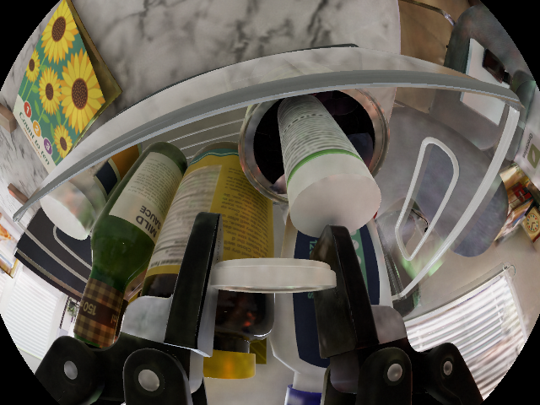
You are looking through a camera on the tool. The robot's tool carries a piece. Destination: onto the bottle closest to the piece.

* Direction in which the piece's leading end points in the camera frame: [0.01, -0.88, 0.48]
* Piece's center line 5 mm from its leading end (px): x=272, y=287
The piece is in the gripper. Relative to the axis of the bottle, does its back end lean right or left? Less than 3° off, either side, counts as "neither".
Left
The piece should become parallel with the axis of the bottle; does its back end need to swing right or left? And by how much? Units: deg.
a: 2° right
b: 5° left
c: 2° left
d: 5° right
d
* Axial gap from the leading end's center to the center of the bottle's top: 1.5 cm
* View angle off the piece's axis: 81°
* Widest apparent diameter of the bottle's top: 95 px
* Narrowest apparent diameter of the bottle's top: 61 px
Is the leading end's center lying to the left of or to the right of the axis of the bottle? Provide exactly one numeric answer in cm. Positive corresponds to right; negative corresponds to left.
-2.1
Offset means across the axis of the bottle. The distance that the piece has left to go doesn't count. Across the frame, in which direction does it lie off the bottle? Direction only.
left
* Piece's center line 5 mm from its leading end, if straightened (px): x=272, y=286
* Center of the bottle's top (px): x=337, y=211
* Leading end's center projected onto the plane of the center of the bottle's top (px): x=271, y=227
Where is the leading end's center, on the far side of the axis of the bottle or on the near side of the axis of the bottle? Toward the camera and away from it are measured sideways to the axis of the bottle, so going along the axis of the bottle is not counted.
Far side
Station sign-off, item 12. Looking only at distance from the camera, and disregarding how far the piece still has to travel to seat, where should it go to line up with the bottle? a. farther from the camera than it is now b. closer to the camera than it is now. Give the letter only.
b
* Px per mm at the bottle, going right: 3.2
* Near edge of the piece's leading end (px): x=254, y=257
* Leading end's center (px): x=272, y=269
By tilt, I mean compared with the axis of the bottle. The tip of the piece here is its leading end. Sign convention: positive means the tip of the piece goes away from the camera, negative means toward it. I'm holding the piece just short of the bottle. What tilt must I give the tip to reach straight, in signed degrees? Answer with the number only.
16
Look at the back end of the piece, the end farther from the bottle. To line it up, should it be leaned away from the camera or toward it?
Toward it
